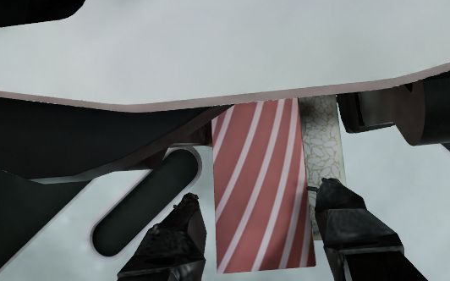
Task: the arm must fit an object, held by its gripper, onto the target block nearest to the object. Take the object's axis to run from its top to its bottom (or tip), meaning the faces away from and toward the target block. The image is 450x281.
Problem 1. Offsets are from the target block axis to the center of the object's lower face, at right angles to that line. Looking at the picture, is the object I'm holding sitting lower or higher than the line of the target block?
lower
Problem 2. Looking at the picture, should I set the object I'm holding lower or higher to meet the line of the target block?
higher
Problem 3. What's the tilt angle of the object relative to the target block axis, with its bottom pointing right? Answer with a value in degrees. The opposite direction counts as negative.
+1
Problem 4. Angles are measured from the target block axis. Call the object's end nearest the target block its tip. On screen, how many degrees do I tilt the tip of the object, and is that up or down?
5°, up
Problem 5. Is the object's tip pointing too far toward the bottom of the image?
Yes
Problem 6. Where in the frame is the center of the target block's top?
(280,124)
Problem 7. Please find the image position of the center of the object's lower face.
(260,136)
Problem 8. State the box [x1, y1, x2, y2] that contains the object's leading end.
[215, 19, 316, 272]
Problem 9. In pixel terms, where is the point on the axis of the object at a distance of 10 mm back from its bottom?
(256,126)
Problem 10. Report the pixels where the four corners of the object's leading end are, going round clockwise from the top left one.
(215,30), (291,19), (316,267), (225,272)
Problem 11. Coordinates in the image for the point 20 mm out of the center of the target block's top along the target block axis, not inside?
(274,107)
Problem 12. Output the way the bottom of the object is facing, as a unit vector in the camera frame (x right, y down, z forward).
[0.20, 0.33, 0.92]
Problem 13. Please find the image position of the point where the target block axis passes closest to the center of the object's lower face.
(278,118)
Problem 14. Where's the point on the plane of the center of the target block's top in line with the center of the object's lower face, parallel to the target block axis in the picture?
(263,141)
